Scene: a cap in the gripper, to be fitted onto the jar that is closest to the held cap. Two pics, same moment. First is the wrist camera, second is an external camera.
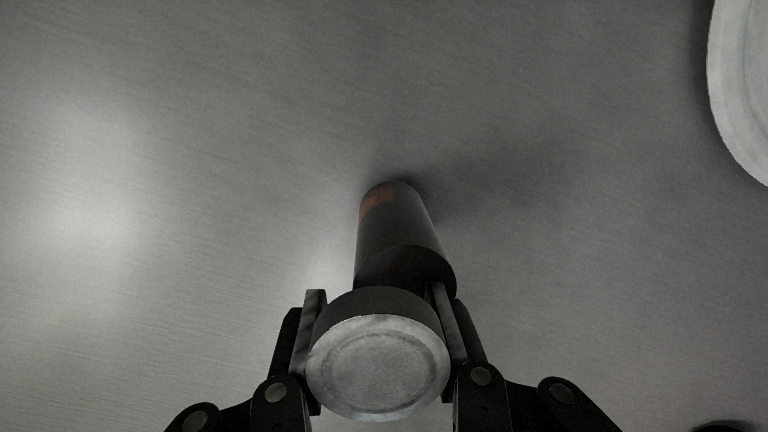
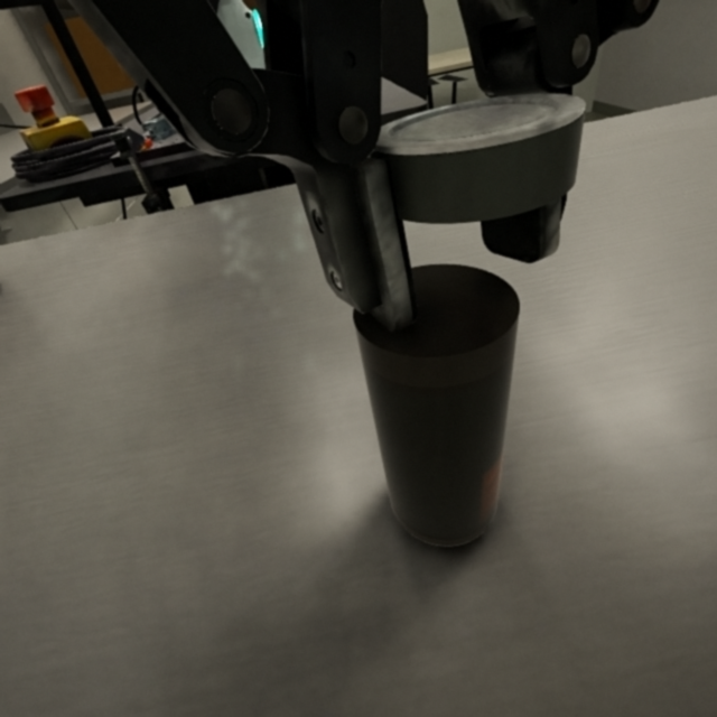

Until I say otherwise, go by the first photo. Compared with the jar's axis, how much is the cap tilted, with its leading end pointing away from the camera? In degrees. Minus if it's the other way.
-3

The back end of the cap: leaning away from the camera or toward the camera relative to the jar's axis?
away

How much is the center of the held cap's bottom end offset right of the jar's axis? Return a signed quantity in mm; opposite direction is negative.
-11

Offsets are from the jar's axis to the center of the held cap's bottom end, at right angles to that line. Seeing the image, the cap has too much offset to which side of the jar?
The left
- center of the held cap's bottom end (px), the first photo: [377, 339]
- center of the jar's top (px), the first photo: [404, 291]
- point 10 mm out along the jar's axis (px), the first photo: [407, 307]
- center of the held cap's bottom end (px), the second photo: [470, 186]
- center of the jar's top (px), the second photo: [432, 303]
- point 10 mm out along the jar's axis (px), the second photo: [430, 267]
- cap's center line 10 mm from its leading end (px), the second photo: [469, 134]
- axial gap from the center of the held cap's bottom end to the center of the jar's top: 25 mm
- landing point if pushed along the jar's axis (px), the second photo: [468, 287]
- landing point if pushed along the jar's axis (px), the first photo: [376, 292]

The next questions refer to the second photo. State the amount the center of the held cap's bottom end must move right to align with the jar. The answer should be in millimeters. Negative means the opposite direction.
-9

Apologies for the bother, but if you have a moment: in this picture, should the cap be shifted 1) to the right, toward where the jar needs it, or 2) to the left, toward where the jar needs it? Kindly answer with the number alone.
2
